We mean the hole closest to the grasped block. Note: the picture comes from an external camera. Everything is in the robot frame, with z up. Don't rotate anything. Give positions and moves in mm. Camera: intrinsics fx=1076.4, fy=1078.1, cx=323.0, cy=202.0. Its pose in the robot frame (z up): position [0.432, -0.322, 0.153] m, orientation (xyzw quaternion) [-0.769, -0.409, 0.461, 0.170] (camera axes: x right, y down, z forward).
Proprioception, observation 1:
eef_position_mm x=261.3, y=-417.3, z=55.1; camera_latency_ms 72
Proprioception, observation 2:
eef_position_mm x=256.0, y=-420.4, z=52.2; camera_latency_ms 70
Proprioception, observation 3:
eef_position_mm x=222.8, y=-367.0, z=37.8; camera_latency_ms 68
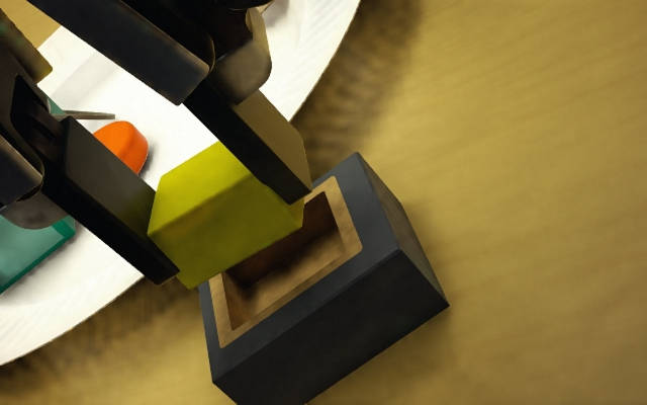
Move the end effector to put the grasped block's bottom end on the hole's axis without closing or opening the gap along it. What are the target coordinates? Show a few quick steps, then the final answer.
Now at x=222.8, y=-367.0, z=37.8
Move by x=0.5, y=-0.2, z=0.0
x: 222.8 + 0.5 = 223.3
y: -367.0 - 0.2 = -367.2
z: 37.8 + 0.0 = 37.8
=> x=223.3, y=-367.2, z=37.8
